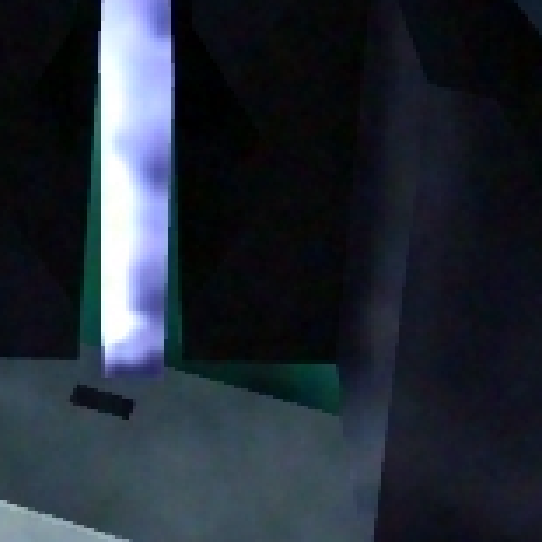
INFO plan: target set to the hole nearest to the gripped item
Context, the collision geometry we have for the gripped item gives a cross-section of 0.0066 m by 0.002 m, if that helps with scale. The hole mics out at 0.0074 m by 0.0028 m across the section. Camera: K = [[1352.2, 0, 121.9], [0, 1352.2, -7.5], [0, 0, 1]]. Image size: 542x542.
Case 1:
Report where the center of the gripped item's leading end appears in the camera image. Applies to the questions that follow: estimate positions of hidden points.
(133, 370)
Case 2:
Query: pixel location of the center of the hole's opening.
(102, 401)
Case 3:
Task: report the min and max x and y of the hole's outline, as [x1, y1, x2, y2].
[68, 383, 135, 419]
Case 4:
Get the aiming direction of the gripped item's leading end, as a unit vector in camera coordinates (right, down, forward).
[0.00, 0.80, 0.59]
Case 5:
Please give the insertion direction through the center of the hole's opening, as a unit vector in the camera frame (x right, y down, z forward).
[-0.03, 0.80, 0.60]
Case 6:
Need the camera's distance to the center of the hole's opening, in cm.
16.8 cm
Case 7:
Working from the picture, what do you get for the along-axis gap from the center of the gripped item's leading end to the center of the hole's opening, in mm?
10.9 mm
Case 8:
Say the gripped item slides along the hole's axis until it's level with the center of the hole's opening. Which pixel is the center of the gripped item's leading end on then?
(131, 429)
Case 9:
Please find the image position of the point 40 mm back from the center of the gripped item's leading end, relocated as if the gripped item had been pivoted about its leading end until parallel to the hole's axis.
(147, 99)
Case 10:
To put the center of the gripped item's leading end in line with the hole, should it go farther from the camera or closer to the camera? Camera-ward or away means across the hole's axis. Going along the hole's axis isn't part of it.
farther
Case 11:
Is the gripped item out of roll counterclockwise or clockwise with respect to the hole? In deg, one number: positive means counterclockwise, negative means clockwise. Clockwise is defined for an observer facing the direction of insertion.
16.1
